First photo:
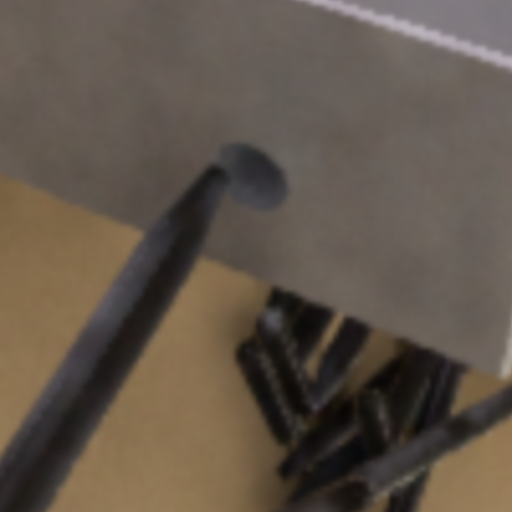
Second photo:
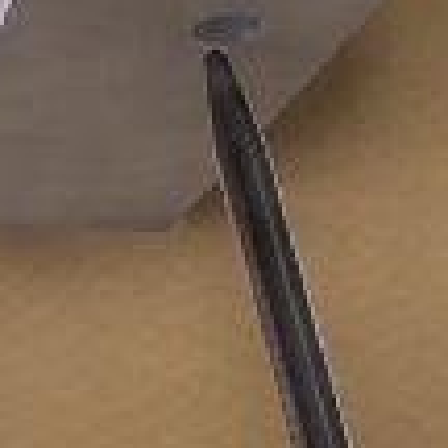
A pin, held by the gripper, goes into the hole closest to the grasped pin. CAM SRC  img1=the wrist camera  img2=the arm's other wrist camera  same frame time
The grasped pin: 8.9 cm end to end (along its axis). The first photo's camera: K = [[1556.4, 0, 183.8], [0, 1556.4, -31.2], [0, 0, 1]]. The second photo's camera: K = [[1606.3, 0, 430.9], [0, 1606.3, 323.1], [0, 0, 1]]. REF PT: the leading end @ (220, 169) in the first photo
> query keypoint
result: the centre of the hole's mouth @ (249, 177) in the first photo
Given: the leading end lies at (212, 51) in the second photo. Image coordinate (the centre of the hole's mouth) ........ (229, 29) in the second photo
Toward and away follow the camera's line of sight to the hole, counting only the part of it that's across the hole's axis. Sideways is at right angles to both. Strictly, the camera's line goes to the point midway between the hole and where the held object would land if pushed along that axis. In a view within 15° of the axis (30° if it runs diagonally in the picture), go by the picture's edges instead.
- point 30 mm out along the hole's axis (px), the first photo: (54, 460)
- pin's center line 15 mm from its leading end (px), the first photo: (127, 318)
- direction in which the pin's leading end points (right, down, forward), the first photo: [0.48, -0.67, 0.57]
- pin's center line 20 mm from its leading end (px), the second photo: (271, 263)
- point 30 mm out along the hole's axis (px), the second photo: (260, 358)
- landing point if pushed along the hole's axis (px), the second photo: (211, 37)
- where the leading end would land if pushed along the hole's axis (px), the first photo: (228, 159)

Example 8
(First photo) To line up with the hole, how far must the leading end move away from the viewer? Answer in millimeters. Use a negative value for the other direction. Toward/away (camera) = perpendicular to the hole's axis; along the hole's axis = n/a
+0.3

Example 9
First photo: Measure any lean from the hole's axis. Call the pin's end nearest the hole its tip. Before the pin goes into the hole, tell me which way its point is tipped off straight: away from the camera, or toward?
Toward

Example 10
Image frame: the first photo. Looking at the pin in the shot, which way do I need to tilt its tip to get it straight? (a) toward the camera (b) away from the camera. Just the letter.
b
